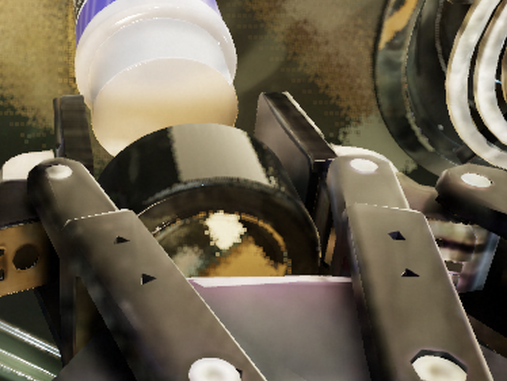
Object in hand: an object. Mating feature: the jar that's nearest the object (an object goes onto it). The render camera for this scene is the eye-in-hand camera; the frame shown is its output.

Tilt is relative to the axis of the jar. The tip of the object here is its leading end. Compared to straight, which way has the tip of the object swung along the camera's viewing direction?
Away from the camera
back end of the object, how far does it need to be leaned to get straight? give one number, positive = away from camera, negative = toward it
+11°
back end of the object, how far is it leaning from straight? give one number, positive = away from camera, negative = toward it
-11°
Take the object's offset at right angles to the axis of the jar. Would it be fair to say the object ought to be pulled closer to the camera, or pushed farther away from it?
pushed
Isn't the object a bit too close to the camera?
Yes
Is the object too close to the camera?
Yes.
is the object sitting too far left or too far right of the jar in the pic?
too far right
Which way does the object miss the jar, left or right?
right
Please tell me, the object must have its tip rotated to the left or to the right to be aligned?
To the right.
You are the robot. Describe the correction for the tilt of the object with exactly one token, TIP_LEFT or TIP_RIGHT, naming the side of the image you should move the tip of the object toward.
TIP_RIGHT
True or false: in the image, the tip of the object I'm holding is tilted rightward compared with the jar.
False
